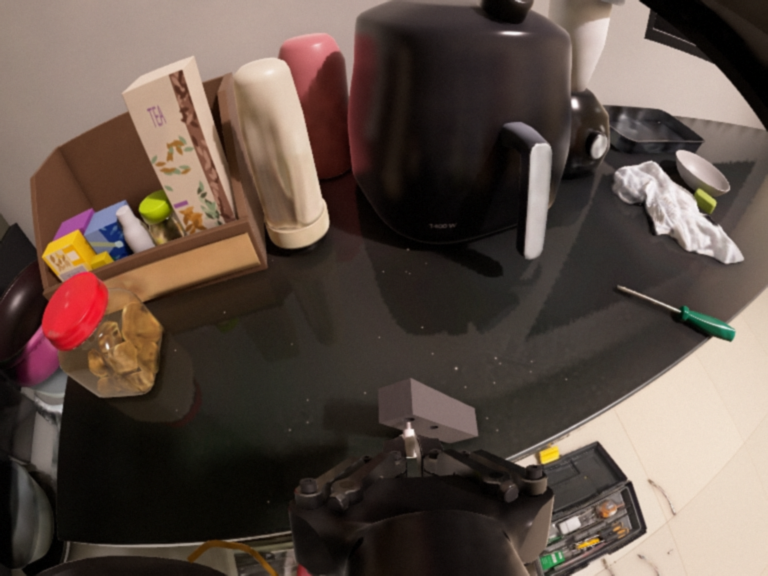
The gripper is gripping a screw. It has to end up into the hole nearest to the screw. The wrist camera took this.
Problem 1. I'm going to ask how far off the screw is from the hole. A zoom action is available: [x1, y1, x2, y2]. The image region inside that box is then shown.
[340, 380, 440, 480]
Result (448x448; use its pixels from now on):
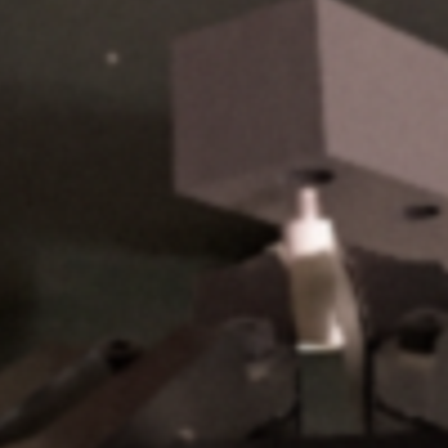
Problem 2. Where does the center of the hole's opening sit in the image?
(306, 177)
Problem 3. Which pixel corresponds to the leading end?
(304, 188)
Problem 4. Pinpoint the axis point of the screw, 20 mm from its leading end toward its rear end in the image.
(311, 323)
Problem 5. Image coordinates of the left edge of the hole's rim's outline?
(277, 179)
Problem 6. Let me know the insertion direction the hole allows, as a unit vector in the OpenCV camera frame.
[-0.02, -0.78, 0.62]
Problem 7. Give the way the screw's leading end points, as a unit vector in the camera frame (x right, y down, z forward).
[-0.03, -0.87, 0.50]
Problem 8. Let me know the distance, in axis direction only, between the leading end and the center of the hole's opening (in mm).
1.5 mm
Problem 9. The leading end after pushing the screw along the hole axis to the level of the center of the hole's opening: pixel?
(304, 178)
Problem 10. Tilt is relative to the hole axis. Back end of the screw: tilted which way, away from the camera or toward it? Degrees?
Away from the camera, 9°
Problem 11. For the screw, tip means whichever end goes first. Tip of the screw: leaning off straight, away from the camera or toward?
Toward
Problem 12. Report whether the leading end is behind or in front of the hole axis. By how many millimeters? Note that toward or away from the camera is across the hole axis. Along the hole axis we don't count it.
Can't tell exactly from this view: somewhere between 5.0 mm in front and 5.0 mm behind. I'd look again from closer, or from another side.
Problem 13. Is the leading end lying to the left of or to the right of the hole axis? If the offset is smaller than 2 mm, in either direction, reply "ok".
ok
